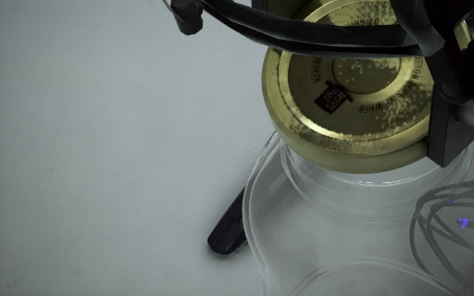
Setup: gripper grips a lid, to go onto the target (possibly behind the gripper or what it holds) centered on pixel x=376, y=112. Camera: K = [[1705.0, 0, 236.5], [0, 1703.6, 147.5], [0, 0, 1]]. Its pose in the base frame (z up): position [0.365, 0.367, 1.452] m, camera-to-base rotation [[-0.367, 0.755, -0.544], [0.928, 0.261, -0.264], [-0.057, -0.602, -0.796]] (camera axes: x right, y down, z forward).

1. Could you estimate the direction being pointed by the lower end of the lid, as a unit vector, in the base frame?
[-0.15, 0.13, -0.98]

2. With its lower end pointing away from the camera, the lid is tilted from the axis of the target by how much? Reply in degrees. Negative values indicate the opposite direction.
6

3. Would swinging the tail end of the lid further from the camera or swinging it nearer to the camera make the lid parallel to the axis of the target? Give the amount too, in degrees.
6 deg further

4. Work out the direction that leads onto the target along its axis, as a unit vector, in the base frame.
[0.00, 0.00, -1.00]

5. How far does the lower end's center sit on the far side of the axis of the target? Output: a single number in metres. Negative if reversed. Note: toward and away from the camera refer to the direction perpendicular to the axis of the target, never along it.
0.0045

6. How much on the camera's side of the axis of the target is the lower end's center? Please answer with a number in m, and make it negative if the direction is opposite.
-0.0045

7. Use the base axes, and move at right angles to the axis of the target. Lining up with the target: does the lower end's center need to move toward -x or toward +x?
+x

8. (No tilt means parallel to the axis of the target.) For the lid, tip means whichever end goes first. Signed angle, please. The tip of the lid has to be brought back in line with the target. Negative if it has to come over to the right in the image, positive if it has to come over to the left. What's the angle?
10°

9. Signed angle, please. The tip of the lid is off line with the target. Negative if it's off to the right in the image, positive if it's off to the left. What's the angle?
-10°

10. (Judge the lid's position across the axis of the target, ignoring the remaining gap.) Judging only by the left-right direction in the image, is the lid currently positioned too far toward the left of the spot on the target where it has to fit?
Yes

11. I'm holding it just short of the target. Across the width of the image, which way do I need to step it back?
To the right.

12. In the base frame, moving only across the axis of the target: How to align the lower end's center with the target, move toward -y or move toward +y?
+y

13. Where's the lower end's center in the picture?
[371, 81]

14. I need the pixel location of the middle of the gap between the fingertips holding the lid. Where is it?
[367, 90]

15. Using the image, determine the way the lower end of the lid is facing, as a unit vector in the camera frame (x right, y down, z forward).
[0.23, 0.51, 0.83]

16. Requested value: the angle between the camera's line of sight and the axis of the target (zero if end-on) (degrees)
38

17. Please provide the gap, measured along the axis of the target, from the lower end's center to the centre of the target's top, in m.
0.0100

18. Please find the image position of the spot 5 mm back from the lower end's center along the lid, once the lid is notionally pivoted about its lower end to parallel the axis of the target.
[371, 71]

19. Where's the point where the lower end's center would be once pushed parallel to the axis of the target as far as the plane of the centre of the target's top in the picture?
[371, 101]
